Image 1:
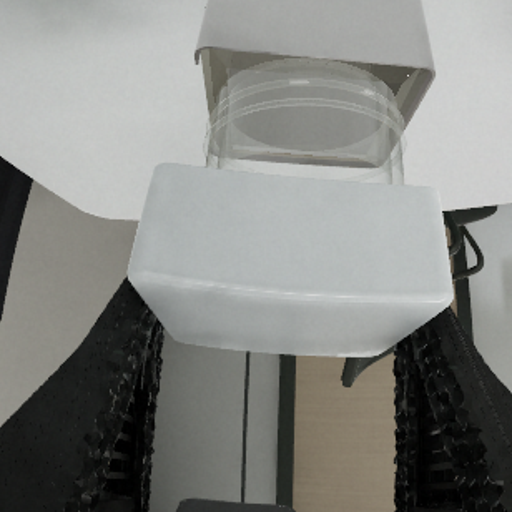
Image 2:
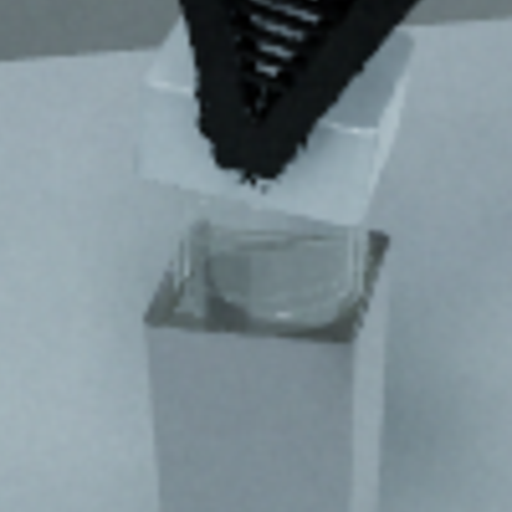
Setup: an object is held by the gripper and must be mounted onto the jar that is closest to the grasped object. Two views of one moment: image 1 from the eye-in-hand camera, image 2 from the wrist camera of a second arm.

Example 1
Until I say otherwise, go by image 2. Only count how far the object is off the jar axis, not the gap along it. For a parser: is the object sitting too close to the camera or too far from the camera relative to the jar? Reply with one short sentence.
It is too far from the camera.

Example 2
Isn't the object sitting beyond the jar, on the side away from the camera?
Yes

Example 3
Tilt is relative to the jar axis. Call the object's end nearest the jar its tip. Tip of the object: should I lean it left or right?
Right.

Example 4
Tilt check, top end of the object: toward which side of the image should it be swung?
Left

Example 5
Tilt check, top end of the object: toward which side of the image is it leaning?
Right
